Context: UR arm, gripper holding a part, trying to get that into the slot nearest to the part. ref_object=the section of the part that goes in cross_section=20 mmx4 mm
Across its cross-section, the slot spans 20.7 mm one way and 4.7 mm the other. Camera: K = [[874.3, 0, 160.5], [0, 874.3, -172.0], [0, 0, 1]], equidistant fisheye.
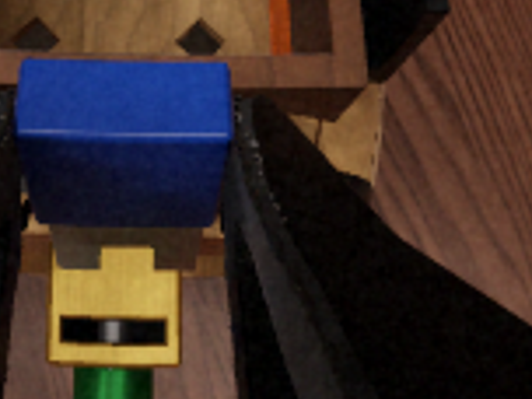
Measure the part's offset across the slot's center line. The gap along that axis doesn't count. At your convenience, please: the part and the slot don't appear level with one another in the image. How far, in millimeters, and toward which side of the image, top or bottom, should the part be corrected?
Toward the bottom, 9.7 mm

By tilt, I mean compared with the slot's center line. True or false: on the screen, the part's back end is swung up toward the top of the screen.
True

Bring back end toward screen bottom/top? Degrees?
Toward screen bottom, 15°

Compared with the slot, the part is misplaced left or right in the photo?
Right
